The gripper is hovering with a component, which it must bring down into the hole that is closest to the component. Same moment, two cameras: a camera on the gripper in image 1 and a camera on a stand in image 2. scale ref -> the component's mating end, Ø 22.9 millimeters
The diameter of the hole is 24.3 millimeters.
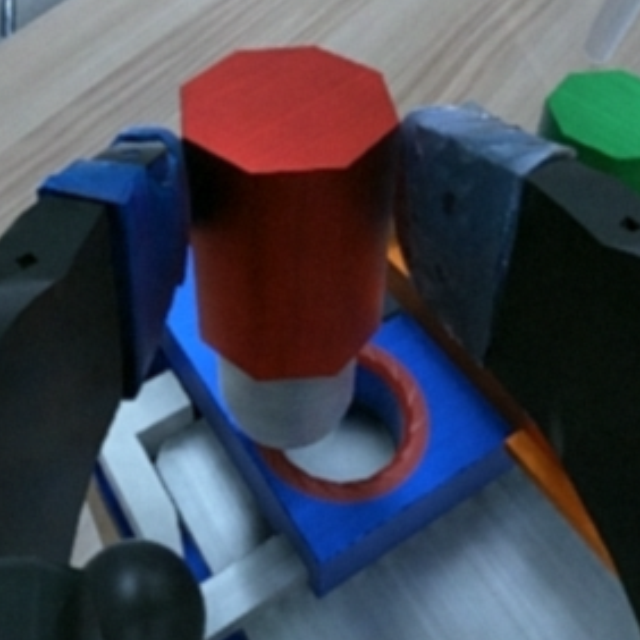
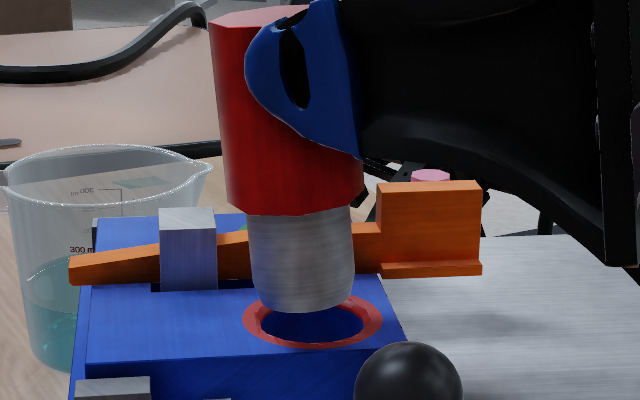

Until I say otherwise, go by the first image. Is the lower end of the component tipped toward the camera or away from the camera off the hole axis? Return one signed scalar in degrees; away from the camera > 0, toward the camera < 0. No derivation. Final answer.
-6

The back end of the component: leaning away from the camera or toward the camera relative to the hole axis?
away

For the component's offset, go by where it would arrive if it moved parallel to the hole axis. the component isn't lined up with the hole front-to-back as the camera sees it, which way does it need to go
back, away from the camera

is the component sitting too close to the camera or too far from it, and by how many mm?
too close to the camera, 3 mm

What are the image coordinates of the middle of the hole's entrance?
[337, 412]

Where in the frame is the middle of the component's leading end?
[285, 397]

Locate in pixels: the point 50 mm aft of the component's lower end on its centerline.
[285, 179]

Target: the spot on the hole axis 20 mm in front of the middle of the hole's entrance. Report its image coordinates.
[341, 351]

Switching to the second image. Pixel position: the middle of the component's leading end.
[305, 296]

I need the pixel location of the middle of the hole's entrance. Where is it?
[312, 317]

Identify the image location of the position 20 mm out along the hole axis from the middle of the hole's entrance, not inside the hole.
[313, 238]

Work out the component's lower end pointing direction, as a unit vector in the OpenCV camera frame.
[0.08, 0.96, 0.28]

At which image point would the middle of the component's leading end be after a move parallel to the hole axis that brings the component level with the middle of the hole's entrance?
[305, 335]

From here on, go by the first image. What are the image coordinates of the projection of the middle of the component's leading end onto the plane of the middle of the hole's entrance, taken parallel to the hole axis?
[285, 425]

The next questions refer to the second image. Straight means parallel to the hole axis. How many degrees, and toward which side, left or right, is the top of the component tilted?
5 degrees, left

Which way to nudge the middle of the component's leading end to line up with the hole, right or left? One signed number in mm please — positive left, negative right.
-2

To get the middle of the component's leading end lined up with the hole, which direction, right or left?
right

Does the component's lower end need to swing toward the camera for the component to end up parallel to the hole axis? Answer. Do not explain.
no

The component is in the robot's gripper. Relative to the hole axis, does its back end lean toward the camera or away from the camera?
away
